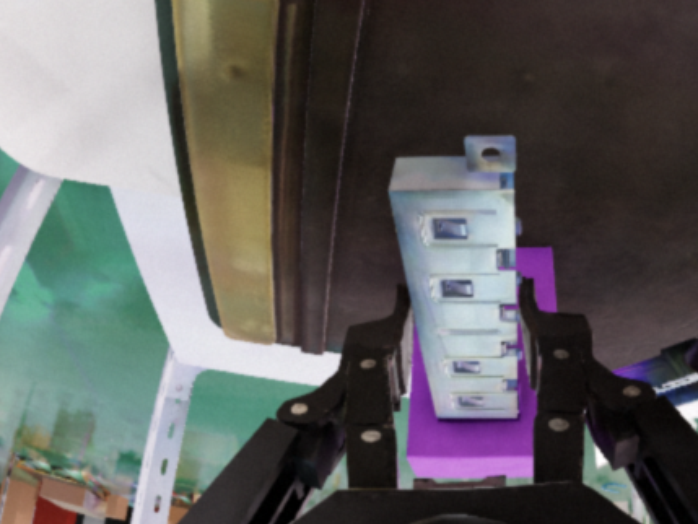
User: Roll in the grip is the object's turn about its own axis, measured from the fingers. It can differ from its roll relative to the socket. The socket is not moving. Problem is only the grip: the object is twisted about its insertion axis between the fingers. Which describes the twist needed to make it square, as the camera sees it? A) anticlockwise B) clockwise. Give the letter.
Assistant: A
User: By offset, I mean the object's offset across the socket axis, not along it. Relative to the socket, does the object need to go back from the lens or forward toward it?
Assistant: Back from the lens, 3.5 mm.
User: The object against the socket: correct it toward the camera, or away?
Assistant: away
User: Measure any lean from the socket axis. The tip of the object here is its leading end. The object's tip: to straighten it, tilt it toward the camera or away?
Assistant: Away, by 10.5°.
